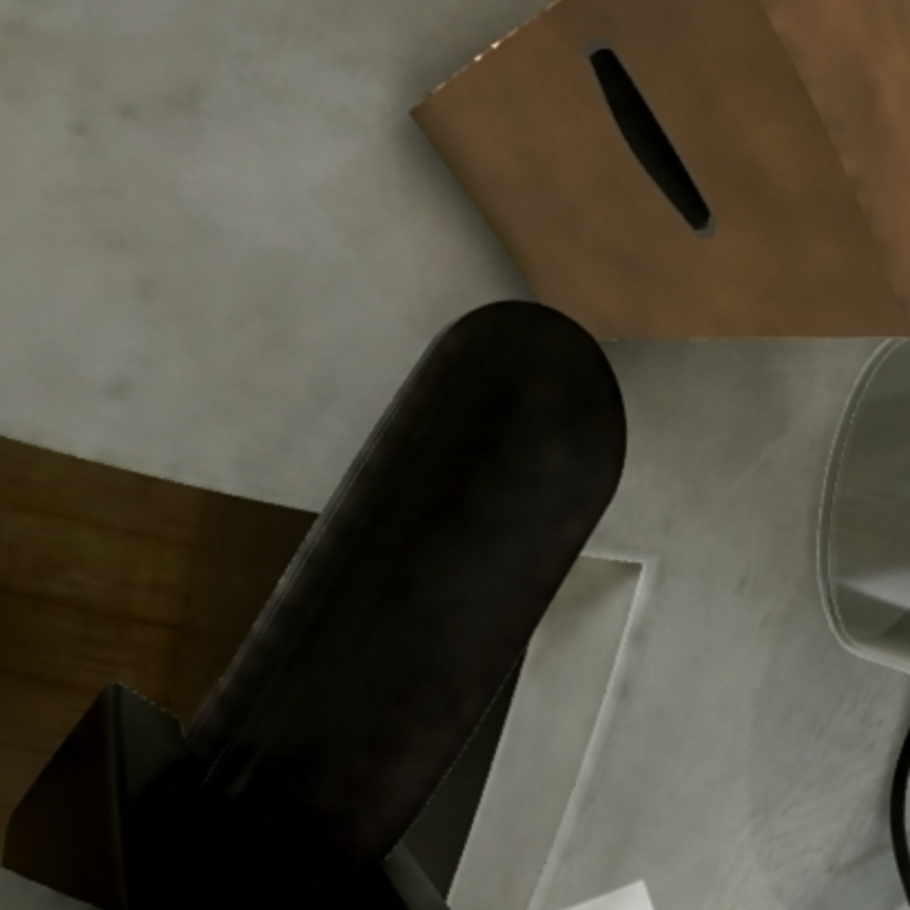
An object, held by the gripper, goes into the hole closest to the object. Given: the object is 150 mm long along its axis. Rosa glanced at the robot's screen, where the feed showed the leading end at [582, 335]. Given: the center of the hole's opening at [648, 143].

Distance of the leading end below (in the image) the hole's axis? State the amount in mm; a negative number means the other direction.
10.3
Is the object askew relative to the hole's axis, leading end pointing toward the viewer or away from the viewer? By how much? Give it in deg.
Away, 2°
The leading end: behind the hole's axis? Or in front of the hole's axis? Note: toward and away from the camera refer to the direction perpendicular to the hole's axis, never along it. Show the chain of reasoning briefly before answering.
Leading end at [582, 335], hole at [648, 143]
Gap along the axis ≈ 26.6 mm
Pushed straight in, it lands at [714, 197]
Its miss has a component of 10.3 px toward the viewer
Scale that way ≈ 5.54 px/mm
Offset = 10.3 / 5.54 = 1.9 mm
So: In front
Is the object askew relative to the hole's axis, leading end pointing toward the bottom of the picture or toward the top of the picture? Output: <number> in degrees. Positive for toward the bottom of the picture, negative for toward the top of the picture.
-12
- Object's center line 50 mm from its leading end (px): [301, 782]
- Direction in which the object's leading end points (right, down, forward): [0.51, -0.77, 0.37]
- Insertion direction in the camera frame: [0.68, -0.64, 0.34]
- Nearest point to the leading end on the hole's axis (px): [506, 267]
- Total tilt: 12°
